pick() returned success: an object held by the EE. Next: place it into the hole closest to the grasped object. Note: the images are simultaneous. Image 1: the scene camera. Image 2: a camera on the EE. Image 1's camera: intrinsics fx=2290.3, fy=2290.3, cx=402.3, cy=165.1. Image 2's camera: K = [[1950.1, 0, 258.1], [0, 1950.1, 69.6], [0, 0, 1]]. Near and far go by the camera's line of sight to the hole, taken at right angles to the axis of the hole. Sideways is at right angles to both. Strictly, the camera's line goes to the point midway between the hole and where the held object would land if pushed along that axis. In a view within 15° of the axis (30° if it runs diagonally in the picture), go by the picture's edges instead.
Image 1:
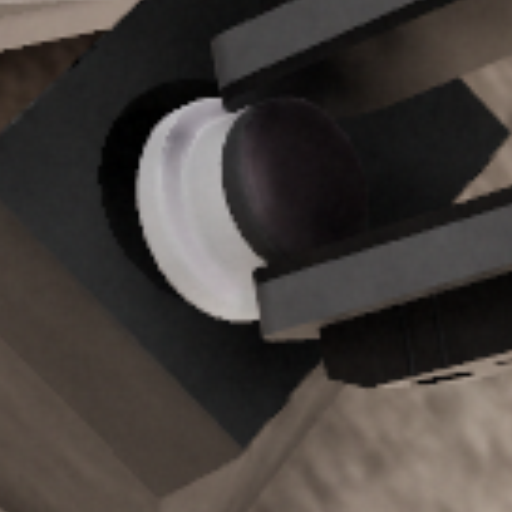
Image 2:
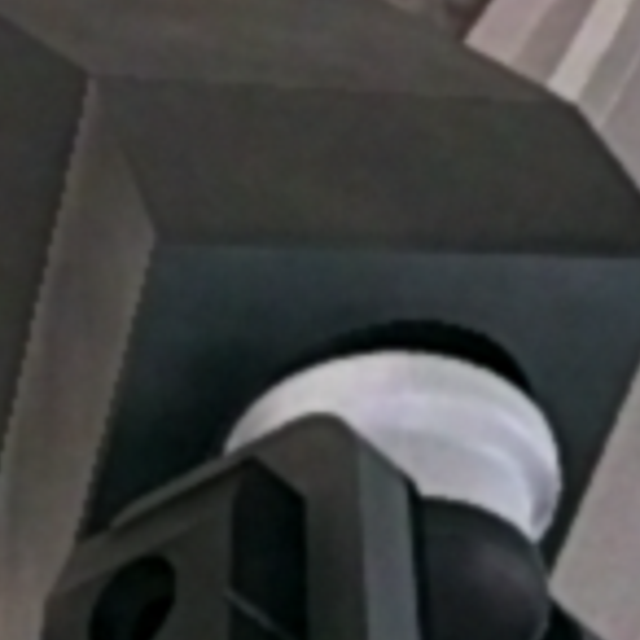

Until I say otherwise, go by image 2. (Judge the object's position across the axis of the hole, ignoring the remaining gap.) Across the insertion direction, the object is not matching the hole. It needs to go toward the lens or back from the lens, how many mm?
Back from the lens, 4 mm.
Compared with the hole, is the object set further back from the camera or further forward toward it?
Further forward
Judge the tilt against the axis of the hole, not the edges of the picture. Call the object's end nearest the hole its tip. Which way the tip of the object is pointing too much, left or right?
It points too much to the right.
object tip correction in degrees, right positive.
-16.6
